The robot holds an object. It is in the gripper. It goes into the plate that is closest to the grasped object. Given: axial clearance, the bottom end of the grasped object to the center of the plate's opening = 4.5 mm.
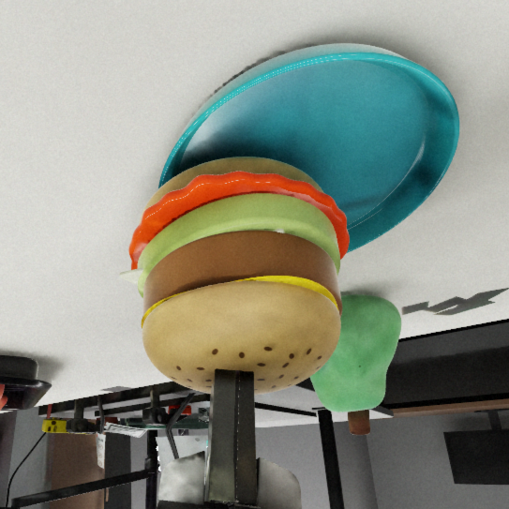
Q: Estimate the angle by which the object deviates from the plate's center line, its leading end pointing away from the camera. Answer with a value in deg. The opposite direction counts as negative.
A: +3.7

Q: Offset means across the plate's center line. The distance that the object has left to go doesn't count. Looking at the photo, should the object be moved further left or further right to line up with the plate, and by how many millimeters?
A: Further right, 24.4 mm

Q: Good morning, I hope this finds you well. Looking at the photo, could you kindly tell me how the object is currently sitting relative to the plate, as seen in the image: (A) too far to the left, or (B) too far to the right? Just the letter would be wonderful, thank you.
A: A

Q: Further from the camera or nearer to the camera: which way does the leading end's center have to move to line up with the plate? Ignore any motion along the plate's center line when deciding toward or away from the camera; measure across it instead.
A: Nearer
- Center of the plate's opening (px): (293, 205)
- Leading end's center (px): (229, 231)
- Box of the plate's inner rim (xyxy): [162, 61, 453, 270]
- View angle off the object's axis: 51.9 degrees
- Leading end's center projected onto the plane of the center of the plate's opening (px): (228, 221)
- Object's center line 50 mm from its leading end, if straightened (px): (239, 356)
